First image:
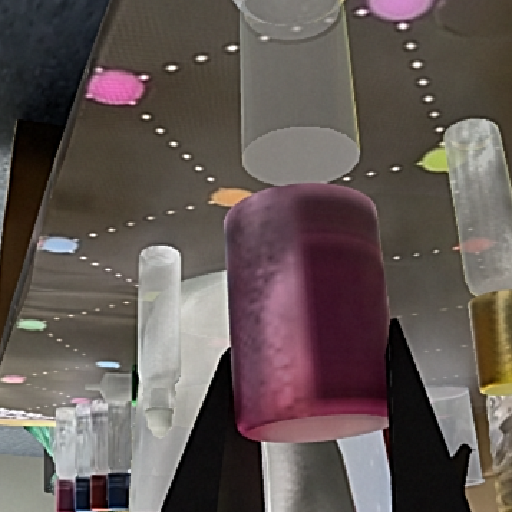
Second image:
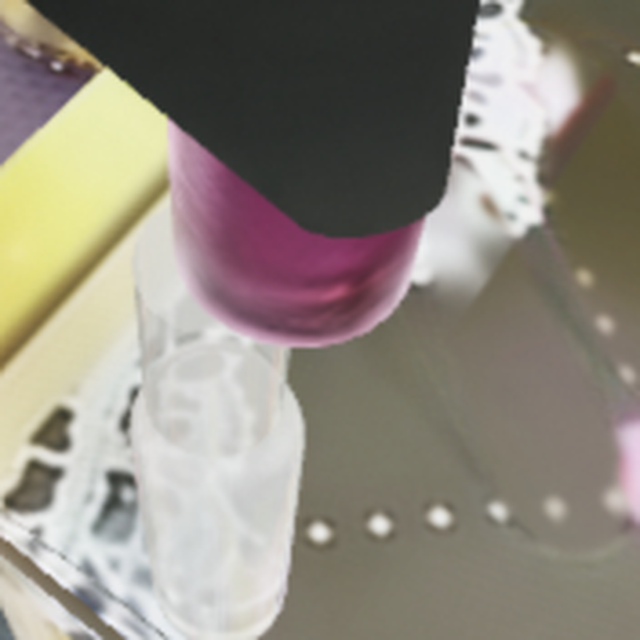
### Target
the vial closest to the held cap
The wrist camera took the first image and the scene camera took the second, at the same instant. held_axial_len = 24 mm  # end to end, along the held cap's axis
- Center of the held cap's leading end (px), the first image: (300, 218)
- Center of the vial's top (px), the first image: (301, 158)
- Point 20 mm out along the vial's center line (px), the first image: (312, 338)
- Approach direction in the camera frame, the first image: [-0.06, -0.96, 0.27]
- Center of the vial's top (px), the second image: (215, 261)
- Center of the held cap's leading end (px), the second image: (292, 242)
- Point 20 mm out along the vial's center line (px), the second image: (218, 81)
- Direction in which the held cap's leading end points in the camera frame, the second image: [0.06, 0.65, 0.76]
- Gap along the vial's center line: 4.5 mm
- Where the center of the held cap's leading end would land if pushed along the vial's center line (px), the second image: (288, 277)
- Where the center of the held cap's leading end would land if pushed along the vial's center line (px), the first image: (298, 183)
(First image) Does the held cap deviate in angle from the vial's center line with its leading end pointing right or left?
Left
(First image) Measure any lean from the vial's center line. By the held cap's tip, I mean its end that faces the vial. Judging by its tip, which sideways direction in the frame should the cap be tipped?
Right
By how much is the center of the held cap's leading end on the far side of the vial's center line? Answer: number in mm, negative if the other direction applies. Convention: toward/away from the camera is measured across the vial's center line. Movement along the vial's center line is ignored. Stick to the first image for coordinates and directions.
5.5
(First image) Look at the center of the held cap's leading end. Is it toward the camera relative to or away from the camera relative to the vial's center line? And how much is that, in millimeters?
Away, 5.5 mm
